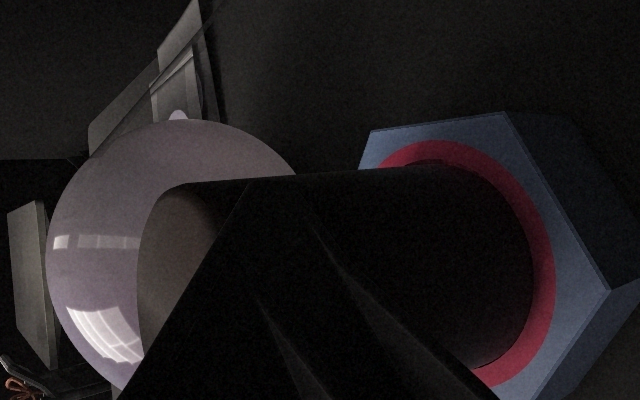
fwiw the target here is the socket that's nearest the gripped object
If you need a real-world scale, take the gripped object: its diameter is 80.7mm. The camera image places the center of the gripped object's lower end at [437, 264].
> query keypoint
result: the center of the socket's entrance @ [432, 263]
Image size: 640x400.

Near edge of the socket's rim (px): [527, 241]
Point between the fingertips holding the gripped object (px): [216, 268]
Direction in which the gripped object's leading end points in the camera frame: [0.78, -0.05, 0.62]
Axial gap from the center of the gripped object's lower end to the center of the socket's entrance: 1.7 mm
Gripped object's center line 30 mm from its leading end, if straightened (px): [384, 276]
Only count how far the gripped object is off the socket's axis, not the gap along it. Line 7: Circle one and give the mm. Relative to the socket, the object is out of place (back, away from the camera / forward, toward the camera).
Forward, toward the camera, 3.8 mm
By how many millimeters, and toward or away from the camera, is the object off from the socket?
3.8 mm toward the camera.
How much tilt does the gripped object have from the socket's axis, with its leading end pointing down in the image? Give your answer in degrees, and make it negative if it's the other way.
1
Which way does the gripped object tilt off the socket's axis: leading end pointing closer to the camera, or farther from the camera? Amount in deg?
Farther, 1 deg
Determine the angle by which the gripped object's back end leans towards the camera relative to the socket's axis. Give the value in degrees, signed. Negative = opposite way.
1
